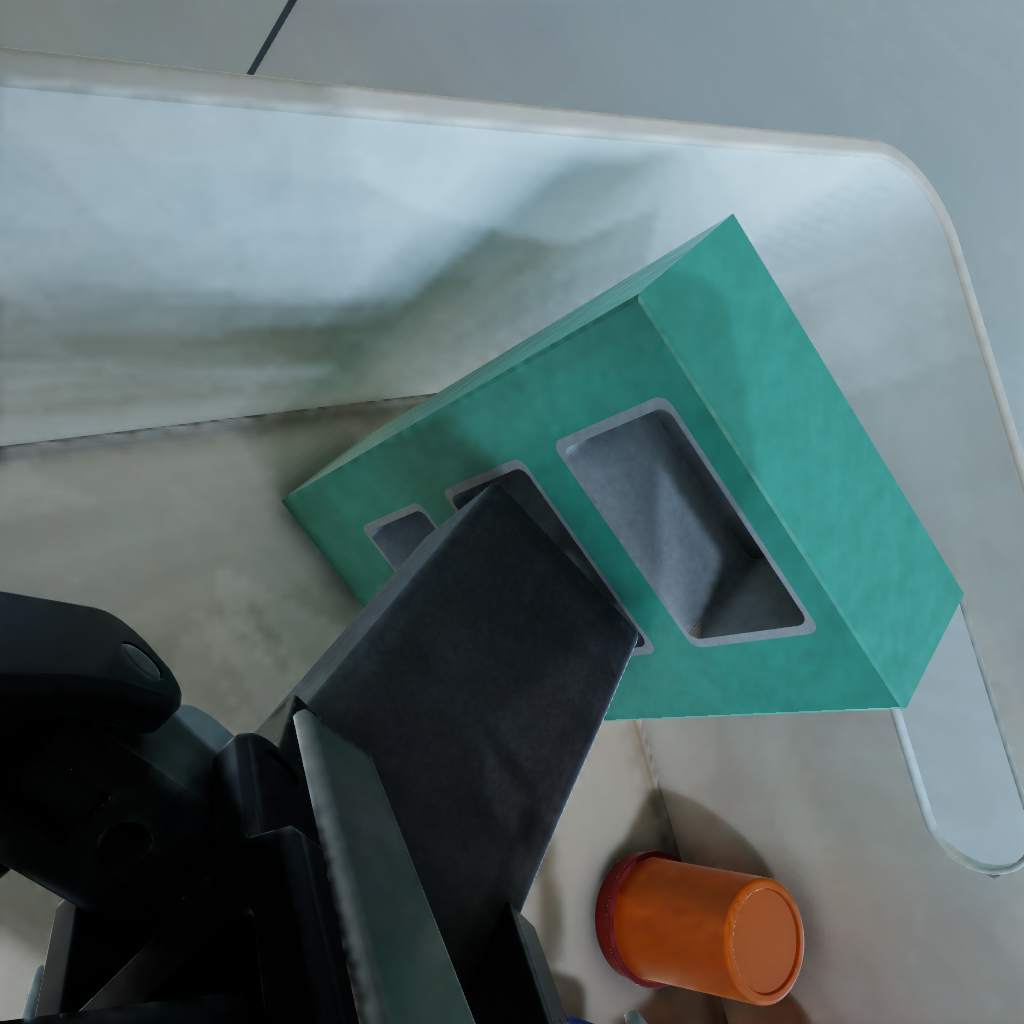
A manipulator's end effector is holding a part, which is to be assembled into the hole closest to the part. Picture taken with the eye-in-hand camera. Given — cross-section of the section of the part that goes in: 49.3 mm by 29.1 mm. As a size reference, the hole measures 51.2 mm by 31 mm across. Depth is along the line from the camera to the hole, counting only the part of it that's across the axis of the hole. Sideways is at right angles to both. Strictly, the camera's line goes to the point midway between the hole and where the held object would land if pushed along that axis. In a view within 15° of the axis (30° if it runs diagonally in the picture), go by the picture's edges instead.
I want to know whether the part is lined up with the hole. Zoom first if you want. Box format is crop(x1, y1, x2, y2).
crop(290, 390, 790, 890)
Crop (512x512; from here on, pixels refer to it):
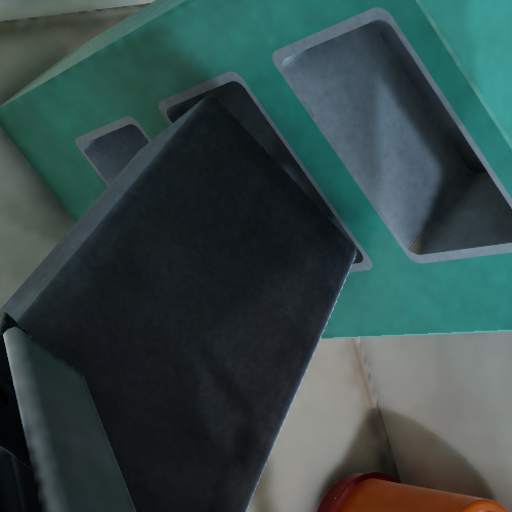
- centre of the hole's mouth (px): [261, 183]
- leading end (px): [248, 197]
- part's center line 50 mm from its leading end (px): [153, 344]
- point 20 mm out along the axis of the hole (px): [210, 238]
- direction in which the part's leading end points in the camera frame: [0.37, -0.49, 0.79]
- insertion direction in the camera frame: [0.59, -0.57, 0.57]
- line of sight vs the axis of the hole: 56 deg
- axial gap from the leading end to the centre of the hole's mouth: 5.2 mm
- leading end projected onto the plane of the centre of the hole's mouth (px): [261, 184]
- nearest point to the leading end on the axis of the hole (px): [249, 197]
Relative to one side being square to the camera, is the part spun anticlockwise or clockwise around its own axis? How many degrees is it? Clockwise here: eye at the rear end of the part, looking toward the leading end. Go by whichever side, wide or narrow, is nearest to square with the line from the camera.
clockwise, 18 deg
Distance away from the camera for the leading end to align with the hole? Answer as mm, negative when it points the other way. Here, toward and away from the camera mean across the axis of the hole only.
-0.3
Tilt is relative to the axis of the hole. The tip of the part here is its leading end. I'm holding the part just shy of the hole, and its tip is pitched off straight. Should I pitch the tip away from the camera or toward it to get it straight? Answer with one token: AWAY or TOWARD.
TOWARD
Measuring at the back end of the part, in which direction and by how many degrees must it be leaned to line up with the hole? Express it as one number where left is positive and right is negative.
+7°
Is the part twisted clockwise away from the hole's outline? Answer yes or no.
No
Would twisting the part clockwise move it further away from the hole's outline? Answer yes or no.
No
